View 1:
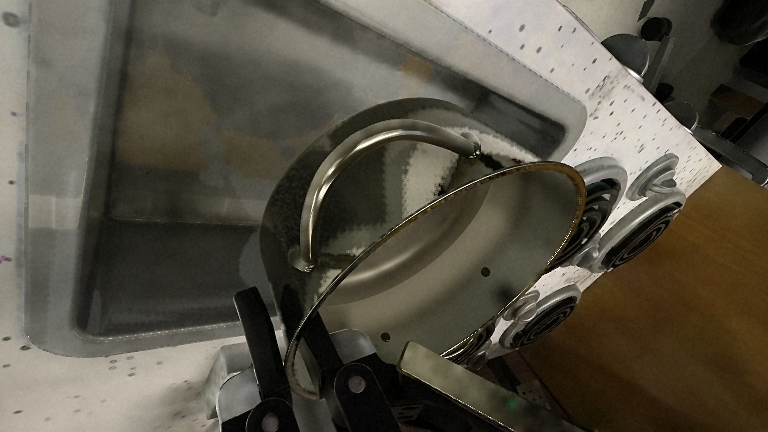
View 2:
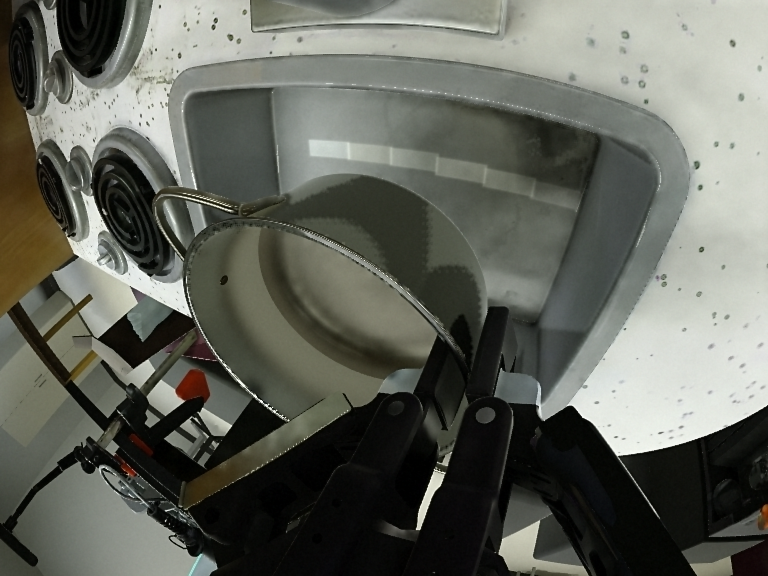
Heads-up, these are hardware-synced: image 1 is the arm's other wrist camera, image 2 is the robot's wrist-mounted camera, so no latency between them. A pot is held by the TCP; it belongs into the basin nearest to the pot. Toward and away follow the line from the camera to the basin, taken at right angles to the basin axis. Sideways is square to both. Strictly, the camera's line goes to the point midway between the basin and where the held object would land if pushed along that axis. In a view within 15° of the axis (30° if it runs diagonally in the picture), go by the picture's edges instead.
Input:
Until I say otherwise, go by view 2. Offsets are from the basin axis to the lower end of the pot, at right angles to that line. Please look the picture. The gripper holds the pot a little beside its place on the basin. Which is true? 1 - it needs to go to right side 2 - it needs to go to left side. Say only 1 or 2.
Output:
2

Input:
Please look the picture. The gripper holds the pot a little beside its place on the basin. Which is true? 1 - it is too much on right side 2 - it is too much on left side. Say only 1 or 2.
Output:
1

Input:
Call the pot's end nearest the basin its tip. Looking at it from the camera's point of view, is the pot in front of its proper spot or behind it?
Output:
behind
